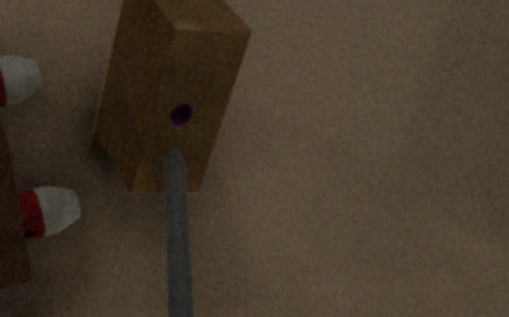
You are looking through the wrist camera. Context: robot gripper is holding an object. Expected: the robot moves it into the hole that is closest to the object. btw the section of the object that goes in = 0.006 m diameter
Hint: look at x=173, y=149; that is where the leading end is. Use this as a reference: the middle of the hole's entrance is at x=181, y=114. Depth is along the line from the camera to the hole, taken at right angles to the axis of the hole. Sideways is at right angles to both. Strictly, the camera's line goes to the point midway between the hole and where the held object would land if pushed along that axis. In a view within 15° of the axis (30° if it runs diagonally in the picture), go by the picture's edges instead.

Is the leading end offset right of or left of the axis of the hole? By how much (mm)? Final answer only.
7 mm left

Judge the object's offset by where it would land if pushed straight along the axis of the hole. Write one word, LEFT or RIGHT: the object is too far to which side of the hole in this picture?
LEFT

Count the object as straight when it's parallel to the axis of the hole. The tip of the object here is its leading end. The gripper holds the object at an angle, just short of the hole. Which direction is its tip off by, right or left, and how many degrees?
Right, 18 degrees

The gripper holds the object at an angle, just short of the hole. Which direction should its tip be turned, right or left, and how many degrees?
Left, 18 degrees
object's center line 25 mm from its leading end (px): x=176, y=207
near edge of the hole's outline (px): x=176, y=106
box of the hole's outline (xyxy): [170, 104, 192, 125]
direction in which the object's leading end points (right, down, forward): [0.03, -0.74, 0.67]
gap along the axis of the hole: 9 mm
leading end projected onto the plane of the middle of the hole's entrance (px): x=162, y=132
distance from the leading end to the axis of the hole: 7 mm
